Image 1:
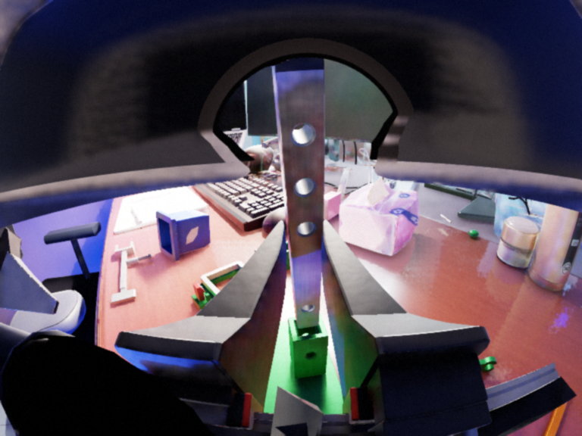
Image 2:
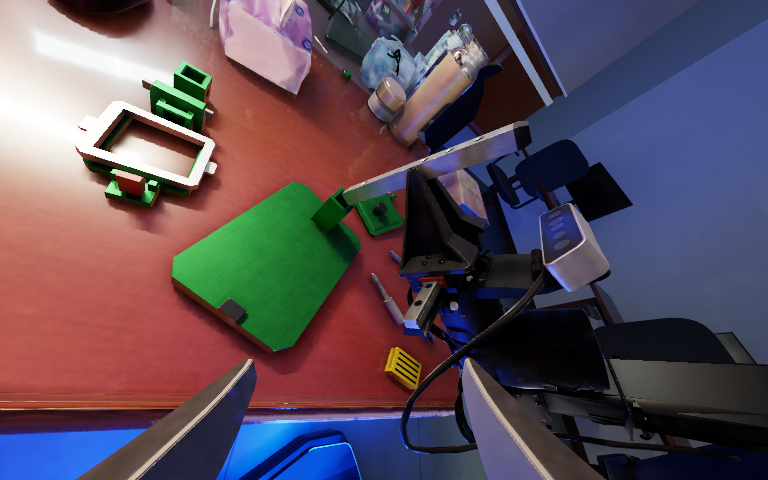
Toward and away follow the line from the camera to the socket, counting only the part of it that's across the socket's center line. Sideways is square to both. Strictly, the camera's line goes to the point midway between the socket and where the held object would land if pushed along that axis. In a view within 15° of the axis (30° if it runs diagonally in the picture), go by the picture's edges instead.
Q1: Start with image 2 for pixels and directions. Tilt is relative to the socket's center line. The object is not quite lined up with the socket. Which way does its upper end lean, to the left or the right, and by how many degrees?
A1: To the right, 18°
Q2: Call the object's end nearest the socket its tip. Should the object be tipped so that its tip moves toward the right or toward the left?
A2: Its tip should move toward the right.
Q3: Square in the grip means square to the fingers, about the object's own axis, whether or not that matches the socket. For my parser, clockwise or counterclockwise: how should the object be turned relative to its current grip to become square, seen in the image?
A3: clockwise
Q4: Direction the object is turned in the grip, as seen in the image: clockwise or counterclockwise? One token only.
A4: counterclockwise
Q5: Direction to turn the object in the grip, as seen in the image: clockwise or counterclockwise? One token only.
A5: clockwise
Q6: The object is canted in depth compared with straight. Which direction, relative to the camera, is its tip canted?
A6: Away from the camera
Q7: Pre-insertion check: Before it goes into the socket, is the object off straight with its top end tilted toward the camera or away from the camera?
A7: Its top end is tilted 4° toward the camera.
